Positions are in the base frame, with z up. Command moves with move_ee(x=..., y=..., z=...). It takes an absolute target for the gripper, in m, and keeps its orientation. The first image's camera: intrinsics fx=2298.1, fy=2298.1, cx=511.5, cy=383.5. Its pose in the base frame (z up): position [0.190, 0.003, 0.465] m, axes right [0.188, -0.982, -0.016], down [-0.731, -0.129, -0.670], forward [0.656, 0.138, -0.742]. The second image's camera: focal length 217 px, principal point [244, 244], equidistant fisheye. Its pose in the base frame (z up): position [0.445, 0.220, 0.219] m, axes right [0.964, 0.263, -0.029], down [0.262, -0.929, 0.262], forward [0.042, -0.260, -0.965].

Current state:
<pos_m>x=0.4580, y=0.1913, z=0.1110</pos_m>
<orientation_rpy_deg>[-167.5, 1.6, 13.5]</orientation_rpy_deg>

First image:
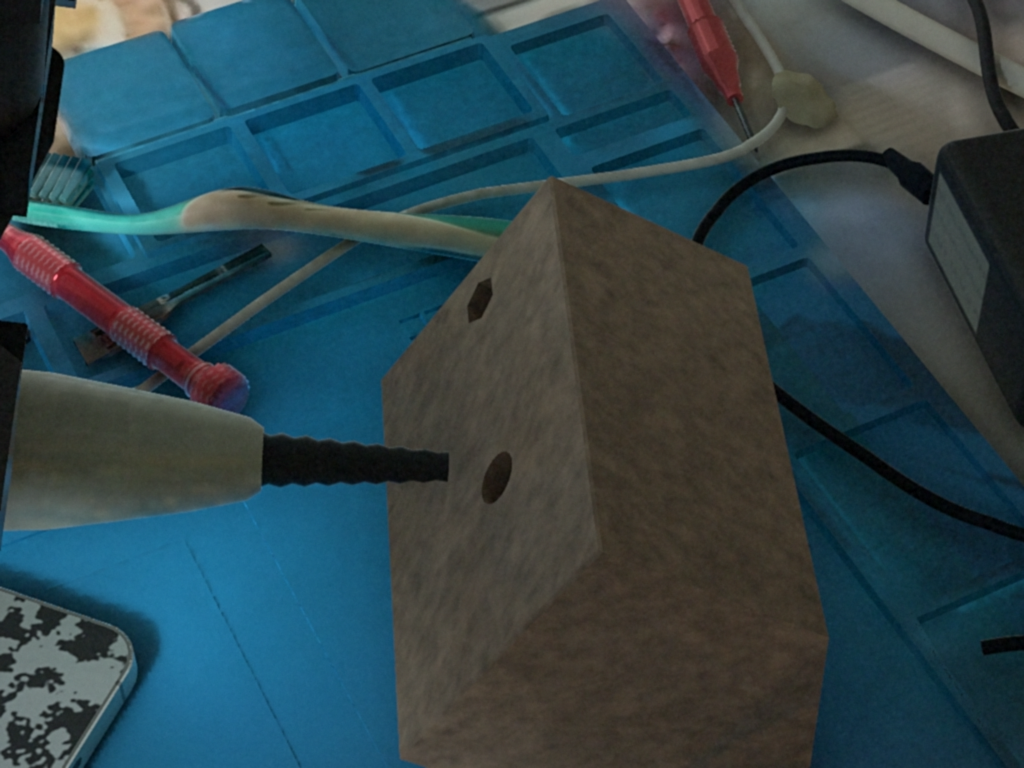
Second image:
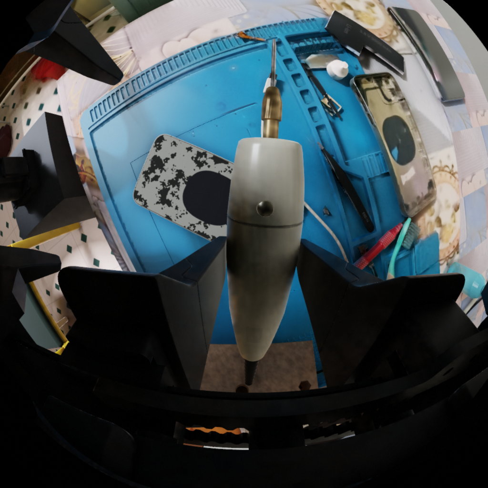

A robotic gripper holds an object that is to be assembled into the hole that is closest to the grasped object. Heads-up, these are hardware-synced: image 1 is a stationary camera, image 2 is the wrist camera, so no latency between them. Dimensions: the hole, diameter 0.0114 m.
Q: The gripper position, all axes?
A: x=0.4580, y=0.1913, z=0.1110
